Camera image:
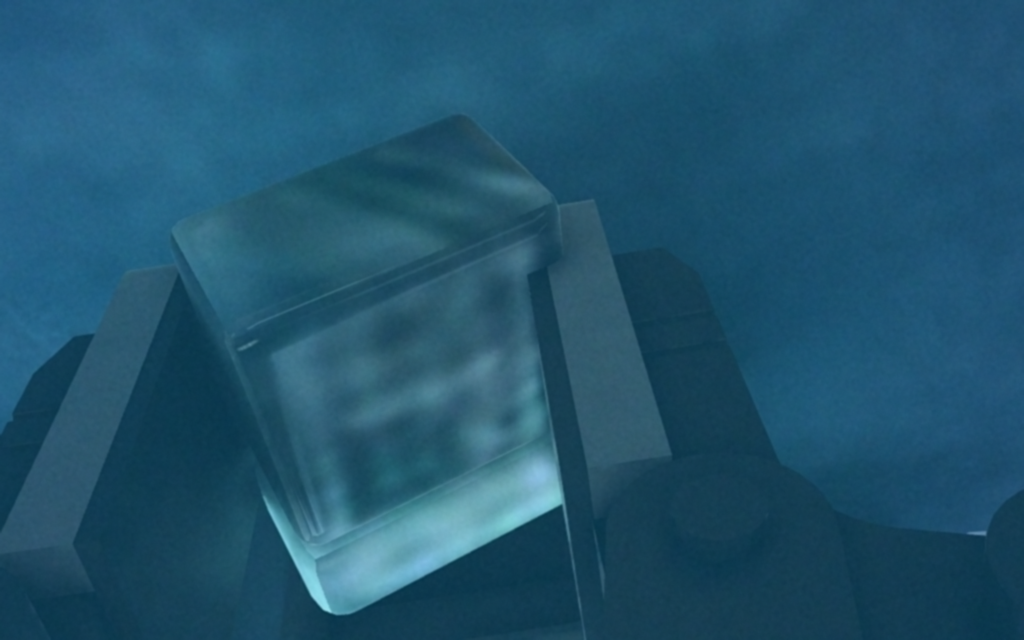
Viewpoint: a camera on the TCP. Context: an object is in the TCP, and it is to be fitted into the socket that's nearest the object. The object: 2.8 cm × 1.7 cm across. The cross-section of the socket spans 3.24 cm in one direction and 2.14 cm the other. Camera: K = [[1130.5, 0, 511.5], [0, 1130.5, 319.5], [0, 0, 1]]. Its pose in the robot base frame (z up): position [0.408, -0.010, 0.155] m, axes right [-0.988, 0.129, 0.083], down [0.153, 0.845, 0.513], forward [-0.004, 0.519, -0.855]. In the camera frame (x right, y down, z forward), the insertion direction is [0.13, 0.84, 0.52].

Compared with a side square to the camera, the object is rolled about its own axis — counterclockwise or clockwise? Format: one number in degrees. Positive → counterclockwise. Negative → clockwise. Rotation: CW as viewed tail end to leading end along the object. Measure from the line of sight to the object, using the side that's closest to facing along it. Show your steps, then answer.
Across its leading end, its midline runs from (301,568) to (551,443)
Square to the camera, that would run from (292,539) to (566,468)
So it's rolled about 15° counterclockwise
Answer: 15
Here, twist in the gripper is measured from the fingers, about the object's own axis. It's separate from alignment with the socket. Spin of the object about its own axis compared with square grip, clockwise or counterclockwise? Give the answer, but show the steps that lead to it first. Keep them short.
Across its leading end, its midline runs from (301,568) to (551,443)
Square in the fingers, that would run from (292,521) to (570,485)
So it's rolled about 24° counterclockwise
Answer: Counterclockwise
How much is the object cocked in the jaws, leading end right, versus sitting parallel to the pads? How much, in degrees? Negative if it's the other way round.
-1
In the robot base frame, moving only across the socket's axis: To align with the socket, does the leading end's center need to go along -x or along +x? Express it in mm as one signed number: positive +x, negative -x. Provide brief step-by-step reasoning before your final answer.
Move right ≈ 0.1 mm, along [-0.99, 0.00, -0.12]
Move to the far side ≈ 7.8 mm, along [0.12, 0.00, -0.99]
x: 0.1 × -0.99 + 7.8 × 0.12 = 0.8 mm
Answer: 0.8
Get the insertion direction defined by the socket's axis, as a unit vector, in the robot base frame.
[0.00, 1.00, 0.00]
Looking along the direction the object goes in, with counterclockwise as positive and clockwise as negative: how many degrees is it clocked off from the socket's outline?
23°
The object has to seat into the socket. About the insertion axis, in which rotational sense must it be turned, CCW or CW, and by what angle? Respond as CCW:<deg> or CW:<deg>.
CW:23
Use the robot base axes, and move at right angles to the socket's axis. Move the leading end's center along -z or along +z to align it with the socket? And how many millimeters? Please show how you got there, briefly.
Move right ≈ 0.1 mm, along [-0.99, 0.00, -0.12]
Move to the far side ≈ 7.8 mm, along [0.12, 0.00, -0.99]
z: 0.1 × -0.12 + 7.8 × -0.99 = -7.7 mm
Answer: -z, 7.7 mm
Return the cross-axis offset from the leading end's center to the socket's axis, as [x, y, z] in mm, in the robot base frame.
[0.8, 0.0, -7.8]
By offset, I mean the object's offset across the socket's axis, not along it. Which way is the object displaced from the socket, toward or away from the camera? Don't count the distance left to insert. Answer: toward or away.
toward
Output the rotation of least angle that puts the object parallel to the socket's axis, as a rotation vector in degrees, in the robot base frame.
[12, 0, 1]
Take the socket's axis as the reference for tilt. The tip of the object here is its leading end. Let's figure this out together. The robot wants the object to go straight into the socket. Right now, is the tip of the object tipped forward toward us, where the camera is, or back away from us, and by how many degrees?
Back away from us, 12 degrees.
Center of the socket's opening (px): (446,567)
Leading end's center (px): (431,503)
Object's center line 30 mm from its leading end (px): (374,269)
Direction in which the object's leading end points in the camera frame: [0.10, 0.72, 0.68]
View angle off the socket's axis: 47 degrees
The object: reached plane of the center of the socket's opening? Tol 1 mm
No
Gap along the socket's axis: 15.8 mm
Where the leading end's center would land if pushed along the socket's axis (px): (456,619)
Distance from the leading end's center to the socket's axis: 7.8 mm
